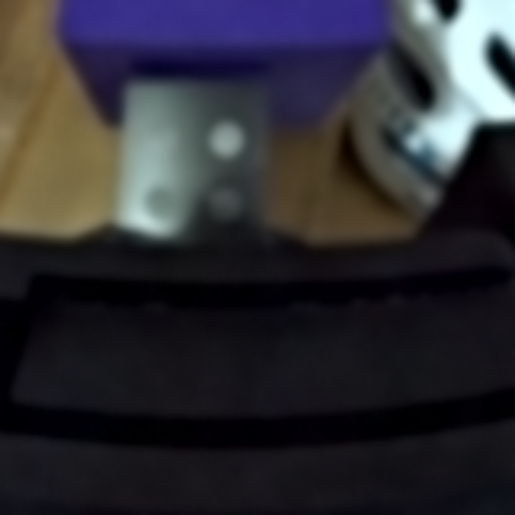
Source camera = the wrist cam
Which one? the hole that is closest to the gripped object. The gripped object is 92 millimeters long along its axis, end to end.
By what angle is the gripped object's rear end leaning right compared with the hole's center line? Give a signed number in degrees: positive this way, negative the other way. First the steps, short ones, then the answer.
Leading end at [196, 84]
30 mm back along its center line: [191, 211]
If it were straight, that would be at [192, 211]
The difference has a component of 0.5 px left
At about 4.55 px/mm, that's 0.5 / 4.55 = 0.1 mm
Its rear end leans asin(0.1 / 30) = 0° that way
=> 0
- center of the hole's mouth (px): [200, 66]
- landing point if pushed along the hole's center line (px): [196, 70]
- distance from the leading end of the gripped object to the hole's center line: 4.1 mm
